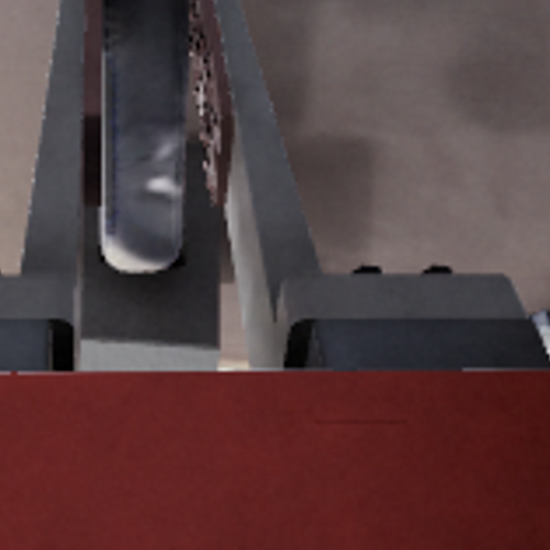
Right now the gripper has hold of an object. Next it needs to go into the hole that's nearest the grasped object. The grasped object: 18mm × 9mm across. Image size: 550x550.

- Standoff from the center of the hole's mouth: 3 mm
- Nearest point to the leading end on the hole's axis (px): (141, 239)
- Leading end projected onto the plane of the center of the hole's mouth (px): (140, 271)
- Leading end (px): (140, 262)
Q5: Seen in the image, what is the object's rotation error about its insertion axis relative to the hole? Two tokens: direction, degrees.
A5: anticlockwise 8
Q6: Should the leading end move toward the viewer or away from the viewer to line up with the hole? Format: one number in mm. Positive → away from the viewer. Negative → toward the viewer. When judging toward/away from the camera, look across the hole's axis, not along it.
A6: 8
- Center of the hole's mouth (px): (141, 248)
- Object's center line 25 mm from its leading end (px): (142, 170)
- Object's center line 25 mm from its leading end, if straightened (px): (140, 169)
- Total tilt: 1°
